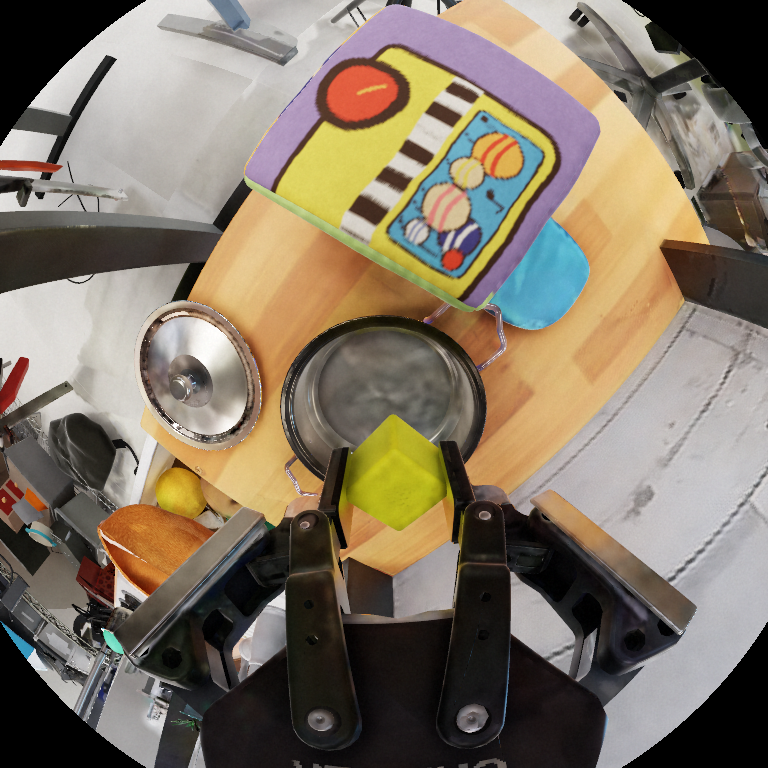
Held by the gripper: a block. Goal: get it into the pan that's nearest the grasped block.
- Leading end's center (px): (395, 452)
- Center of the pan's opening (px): (382, 421)
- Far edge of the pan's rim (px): (384, 497)
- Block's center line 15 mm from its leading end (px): (396, 473)
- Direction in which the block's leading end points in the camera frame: [0.01, -0.36, 0.93]
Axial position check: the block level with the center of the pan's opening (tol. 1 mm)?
No
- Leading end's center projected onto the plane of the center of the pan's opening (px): (394, 432)
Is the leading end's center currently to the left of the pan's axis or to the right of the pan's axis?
Right
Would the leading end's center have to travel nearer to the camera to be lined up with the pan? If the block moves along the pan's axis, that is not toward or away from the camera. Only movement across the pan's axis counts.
Yes
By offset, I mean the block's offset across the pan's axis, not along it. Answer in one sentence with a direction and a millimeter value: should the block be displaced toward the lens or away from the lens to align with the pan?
It should be displaced 6.1 mm toward the lens.
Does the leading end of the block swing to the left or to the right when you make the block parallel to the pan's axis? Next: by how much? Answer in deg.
0°
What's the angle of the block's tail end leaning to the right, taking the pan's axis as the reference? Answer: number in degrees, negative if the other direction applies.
0
